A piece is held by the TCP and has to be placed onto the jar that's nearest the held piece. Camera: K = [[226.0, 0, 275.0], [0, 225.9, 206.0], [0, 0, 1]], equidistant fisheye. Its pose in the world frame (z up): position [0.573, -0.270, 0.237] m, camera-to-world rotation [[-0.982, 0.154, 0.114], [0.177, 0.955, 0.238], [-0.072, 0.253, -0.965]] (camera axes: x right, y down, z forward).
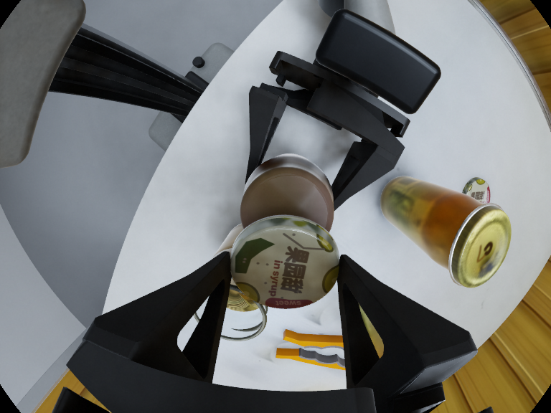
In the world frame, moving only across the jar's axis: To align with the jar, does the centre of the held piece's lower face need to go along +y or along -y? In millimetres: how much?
-y, 23 mm
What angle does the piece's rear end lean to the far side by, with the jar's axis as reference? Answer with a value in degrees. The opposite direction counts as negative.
9
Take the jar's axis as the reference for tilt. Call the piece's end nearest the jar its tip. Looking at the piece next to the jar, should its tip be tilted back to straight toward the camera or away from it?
Its tip should be tilted back away from the camera.
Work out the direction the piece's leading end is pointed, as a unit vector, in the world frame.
[-0.02, -0.15, -0.99]
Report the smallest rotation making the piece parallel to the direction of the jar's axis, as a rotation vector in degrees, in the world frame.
[9, -1, 0]
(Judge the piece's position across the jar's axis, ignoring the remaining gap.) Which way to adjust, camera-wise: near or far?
Near.
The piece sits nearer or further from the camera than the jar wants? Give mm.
Further, 23 mm.
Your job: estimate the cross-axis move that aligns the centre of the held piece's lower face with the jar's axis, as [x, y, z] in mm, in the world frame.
[-4.4, -22.8, 0.0]
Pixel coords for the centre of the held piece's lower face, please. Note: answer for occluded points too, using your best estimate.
(284, 262)
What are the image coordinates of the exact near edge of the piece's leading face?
(288, 213)
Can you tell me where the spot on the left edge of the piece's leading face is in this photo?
(231, 258)
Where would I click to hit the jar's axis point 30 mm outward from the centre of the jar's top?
(284, 238)
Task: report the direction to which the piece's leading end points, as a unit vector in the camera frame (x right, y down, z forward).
[0.06, -0.40, 0.91]
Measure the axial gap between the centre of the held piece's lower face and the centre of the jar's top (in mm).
8 mm
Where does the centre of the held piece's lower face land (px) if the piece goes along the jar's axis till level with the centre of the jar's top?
(285, 255)
